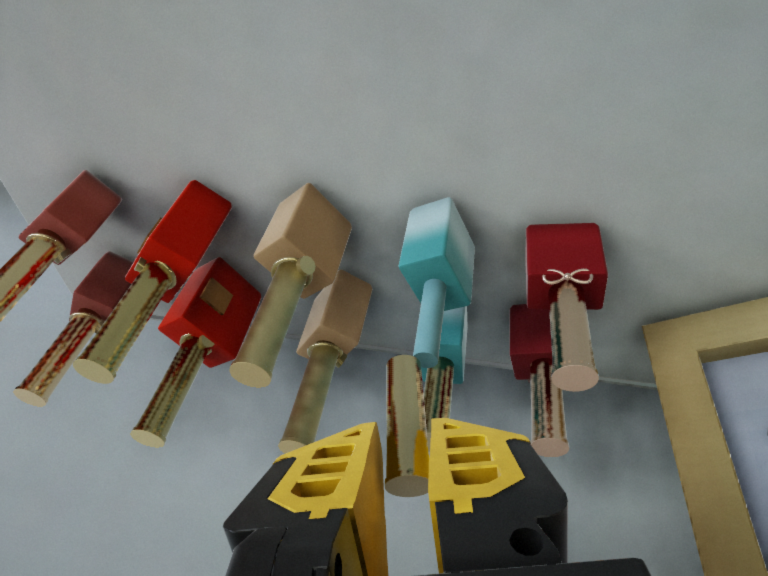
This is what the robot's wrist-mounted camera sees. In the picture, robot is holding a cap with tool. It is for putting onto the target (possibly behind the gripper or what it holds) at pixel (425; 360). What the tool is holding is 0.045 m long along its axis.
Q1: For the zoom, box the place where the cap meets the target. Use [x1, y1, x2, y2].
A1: [320, 330, 450, 460]
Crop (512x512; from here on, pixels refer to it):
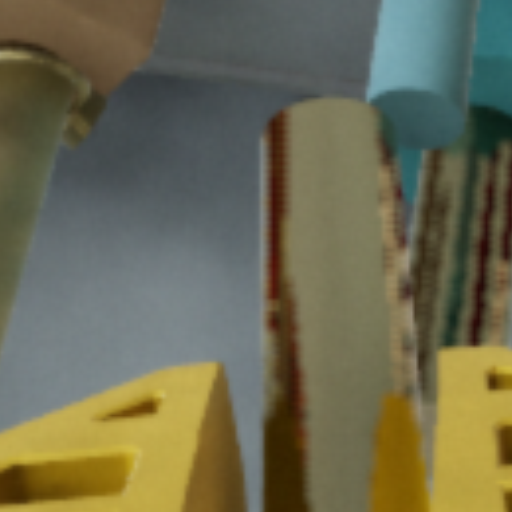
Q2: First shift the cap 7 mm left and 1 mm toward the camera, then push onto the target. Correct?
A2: No. That move goes the wrong way. Swing the cap's tail end 10° left, pivoting on its leading end. Shift the cap 7 mm right and 1 mm toward the camera. Then guide it straight on.
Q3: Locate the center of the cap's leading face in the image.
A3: (329, 139)
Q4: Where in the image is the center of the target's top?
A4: (413, 119)
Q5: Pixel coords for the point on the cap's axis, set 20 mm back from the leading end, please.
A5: (338, 331)
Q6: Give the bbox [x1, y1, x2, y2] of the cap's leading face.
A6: [261, 97, 398, 179]
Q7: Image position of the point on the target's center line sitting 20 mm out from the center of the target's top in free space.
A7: (388, 308)
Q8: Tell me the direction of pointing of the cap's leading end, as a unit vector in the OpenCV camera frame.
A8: [-0.01, -0.71, 0.71]
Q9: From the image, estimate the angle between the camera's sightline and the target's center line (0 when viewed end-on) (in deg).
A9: 54
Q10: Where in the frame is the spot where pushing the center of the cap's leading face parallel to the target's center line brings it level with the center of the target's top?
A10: (334, 112)
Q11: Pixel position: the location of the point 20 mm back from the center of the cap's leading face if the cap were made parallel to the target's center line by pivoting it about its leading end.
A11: (296, 331)
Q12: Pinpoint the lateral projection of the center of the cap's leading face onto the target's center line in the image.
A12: (410, 147)
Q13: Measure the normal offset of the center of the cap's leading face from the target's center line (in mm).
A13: 7
